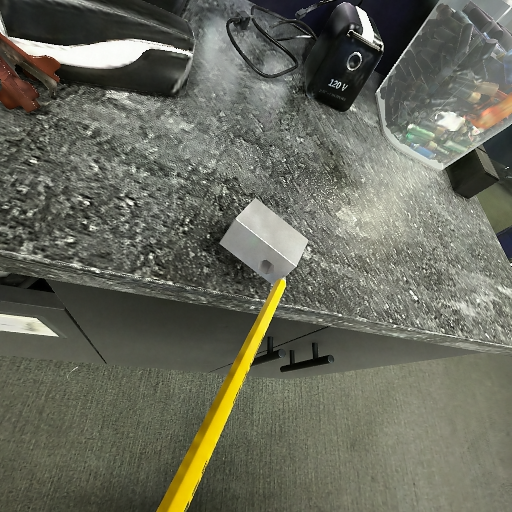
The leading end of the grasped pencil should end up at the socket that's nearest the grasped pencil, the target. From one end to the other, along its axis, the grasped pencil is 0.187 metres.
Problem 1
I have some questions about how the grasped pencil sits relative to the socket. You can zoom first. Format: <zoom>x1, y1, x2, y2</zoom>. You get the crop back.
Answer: <zoom>230, 220, 340, 330</zoom>
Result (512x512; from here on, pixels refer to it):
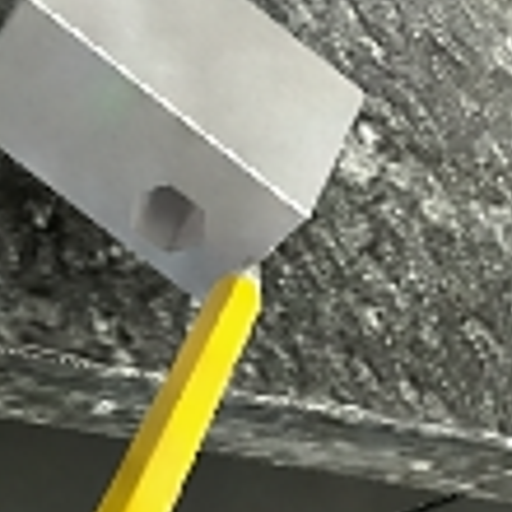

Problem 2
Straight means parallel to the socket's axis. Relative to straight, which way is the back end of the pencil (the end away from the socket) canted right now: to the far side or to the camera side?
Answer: Camera side

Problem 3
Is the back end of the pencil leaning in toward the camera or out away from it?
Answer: toward
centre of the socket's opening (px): (167, 220)
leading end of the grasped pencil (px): (253, 262)
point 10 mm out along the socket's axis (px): (144, 258)
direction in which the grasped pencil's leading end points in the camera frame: [0.32, -0.41, 0.85]
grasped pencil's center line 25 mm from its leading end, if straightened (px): (200, 371)
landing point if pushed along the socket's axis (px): (257, 254)
